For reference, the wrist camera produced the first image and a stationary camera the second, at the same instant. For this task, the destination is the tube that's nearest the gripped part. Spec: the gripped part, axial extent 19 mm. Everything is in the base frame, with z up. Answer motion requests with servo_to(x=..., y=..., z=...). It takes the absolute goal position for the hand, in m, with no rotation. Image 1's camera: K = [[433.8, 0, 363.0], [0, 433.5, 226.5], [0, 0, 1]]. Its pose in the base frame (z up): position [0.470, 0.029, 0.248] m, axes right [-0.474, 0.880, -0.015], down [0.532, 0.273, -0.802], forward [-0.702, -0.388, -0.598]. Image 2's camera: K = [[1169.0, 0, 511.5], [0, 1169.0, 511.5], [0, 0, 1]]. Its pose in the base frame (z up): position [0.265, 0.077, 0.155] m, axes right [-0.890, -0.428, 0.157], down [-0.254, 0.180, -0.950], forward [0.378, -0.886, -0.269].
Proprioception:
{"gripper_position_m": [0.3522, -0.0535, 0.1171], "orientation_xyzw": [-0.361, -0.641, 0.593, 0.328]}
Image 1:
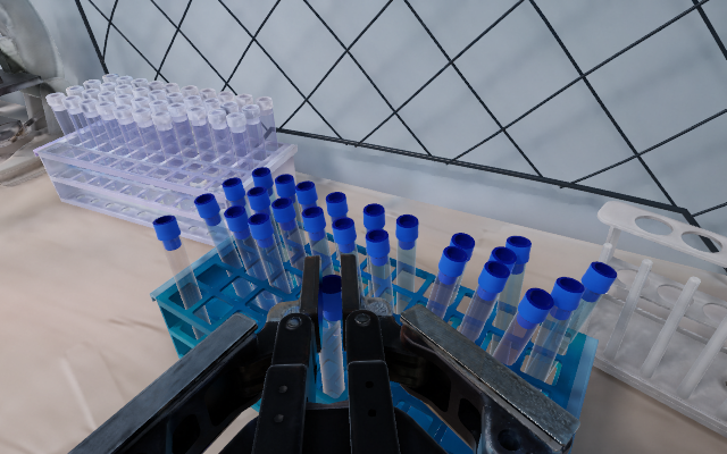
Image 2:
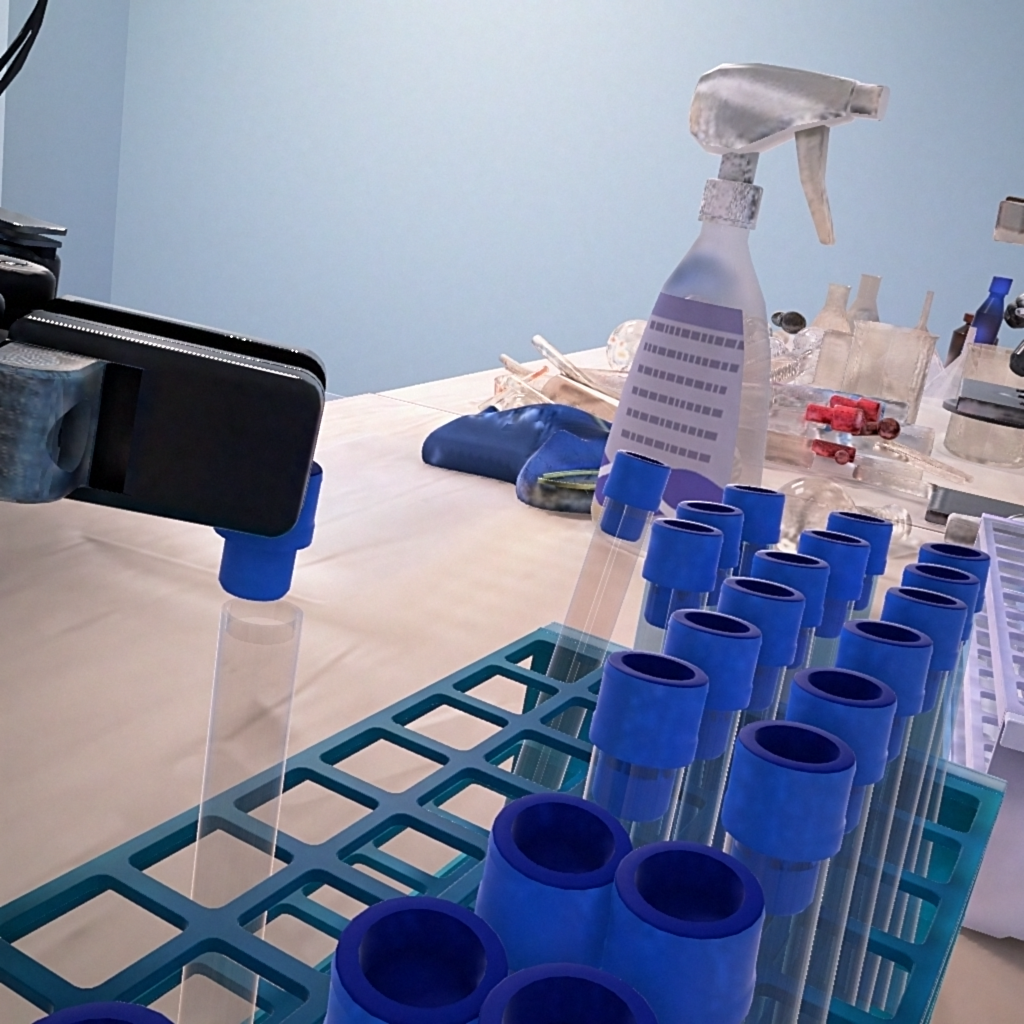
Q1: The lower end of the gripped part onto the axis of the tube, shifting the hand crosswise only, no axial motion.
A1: servo_to(x=0.3528, y=-0.0572, z=0.1171)

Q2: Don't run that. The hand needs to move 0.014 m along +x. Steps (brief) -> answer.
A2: Now at [0.3522, -0.0535, 0.1171]
Move by [0.0140, 0.0000, 0.0000]
x: 0.3522 + 0.0140 = 0.3662
y: -0.0535 + 0.0000 = -0.0535
z: 0.1171 + 0.0000 = 0.1171
Answer: servo_to(x=0.3662, y=-0.0535, z=0.1171)

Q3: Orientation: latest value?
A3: [-0.361, -0.641, 0.593, 0.328]
